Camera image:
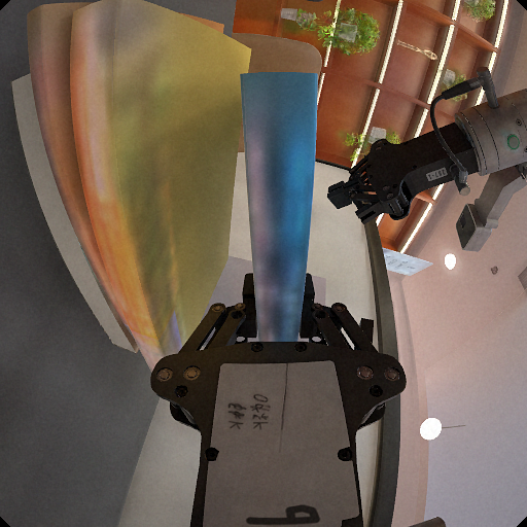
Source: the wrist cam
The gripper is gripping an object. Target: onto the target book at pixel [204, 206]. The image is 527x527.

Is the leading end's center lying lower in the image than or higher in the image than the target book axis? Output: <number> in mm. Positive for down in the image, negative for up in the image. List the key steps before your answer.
Leading end at [263, 248], target book at [204, 206]
Gap along the axis ≈ 40.8 mm
Pushed straight on, it lands at [211, 236]
Its miss has a component of 27.5 px down in the image
Scale that way ≈ 1.43 px/mm
Offset = 27.5 / 1.43 = 19.2 mm
=> 19.2
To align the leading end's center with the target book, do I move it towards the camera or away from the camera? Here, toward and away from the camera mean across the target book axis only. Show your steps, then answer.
Leading end at [263, 248], target book at [204, 206]
Gap along the axis ≈ 40.8 mm
Pushed straight on, it lands at [211, 236]
Its miss has a component of 13.6 px away from the camera
Scale that way ≈ 0.41 px/mm
Offset = 13.6 / 0.41 = 33.2 mm
=> Towards
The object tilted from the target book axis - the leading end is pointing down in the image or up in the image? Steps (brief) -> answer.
Leading end at [263, 248]
20 mm back along its center line: [290, 248]
If it were straight, that would be at [290, 254]
The difference has a component of 6.2 px up in the image
At about 1.34 px/mm, that's 6.2 / 1.34 = 4.6 mm
Its back end leans asin(4.6 / 20) = 13° that way, so its leading end points down in the image
=> Down
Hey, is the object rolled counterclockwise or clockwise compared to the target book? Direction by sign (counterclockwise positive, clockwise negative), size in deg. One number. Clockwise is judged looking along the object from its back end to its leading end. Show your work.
Across its leading end, its midline runs from [257, 82] to [267, 336]
Matched to the target book, that would run from [257, 82] to [267, 335]
So it's rolled about 1° clockwise
=> -1
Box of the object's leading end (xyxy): [238, 73, 268, 410]
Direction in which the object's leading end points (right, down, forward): [-1.00, 0.00, 0.05]
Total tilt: 13 degrees
